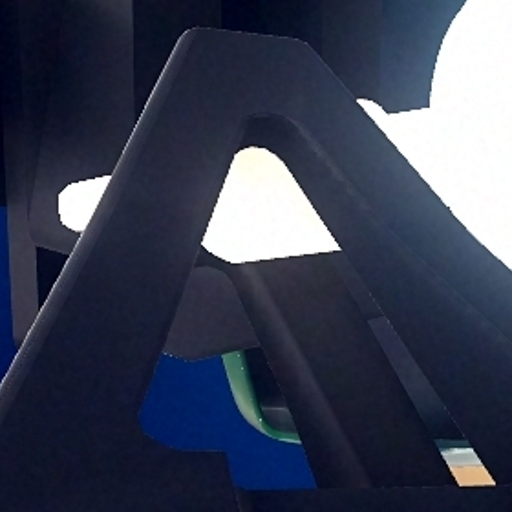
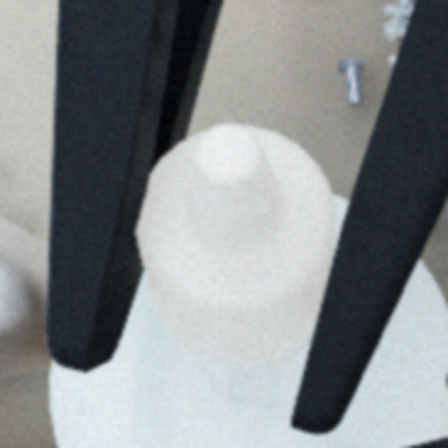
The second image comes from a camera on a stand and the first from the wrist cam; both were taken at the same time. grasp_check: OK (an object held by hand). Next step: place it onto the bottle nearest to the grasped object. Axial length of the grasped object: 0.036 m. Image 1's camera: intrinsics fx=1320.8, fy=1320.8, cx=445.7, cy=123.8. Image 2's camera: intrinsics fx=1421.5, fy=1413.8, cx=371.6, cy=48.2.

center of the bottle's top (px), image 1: [382, 168]
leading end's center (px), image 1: [369, 172]
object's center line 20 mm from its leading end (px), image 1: [209, 191]
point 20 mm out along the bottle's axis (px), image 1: [234, 196]
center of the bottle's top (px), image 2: [258, 303]
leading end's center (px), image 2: [242, 272]
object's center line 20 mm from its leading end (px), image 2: [241, 219]
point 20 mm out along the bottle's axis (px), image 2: [258, 233]
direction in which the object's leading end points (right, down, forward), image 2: [-0.08, 0.36, 0.93]
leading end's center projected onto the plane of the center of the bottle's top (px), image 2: [242, 283]
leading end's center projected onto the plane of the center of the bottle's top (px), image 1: [393, 167]
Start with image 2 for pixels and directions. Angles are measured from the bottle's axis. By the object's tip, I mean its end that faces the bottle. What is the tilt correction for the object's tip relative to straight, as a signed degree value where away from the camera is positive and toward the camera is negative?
-5.7°
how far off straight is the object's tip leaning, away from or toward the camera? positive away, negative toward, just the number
+5.7°
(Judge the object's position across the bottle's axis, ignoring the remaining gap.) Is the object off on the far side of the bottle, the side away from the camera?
Yes
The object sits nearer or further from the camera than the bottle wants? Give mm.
Further, 2 mm.
